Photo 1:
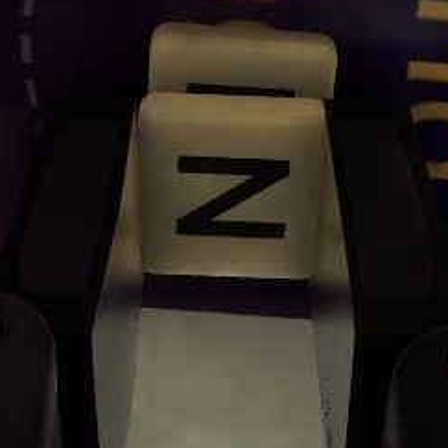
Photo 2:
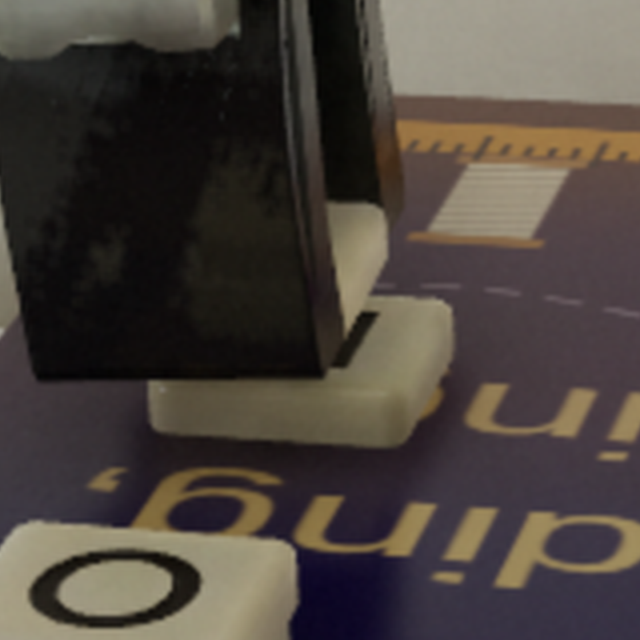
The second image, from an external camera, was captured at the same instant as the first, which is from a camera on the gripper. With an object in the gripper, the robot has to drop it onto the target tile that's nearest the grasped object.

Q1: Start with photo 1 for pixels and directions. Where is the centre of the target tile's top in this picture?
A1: (238, 128)
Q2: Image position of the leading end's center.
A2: (231, 180)
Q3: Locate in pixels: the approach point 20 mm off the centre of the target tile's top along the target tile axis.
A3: (238, 215)
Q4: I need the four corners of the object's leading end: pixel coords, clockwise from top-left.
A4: (140, 90), (331, 97), (316, 262), (139, 256)
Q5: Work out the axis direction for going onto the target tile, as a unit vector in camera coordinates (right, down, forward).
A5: [0.00, -0.46, 0.89]
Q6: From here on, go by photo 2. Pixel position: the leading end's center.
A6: (239, 296)
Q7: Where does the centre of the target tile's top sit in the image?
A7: (302, 336)
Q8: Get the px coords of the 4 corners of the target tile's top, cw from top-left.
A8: (208, 281), (458, 295), (402, 395), (140, 378)
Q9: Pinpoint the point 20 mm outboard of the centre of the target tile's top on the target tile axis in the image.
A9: (292, 79)
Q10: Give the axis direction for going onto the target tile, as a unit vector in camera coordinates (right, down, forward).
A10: [0.04, 0.94, 0.34]
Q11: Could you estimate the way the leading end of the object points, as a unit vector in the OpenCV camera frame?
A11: [0.05, 0.94, 0.34]
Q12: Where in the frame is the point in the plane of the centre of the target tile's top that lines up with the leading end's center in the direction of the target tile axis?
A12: (240, 331)
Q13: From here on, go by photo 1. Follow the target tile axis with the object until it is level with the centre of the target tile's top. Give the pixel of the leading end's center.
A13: (232, 168)
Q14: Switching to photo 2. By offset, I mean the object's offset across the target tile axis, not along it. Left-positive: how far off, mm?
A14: 5 mm
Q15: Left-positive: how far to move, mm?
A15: -5 mm
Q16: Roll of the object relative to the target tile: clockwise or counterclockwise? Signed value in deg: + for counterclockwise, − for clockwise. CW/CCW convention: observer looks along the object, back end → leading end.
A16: 2
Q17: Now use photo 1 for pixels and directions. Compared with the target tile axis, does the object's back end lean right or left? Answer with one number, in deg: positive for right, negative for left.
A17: 0
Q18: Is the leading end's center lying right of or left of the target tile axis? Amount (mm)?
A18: 1 mm left
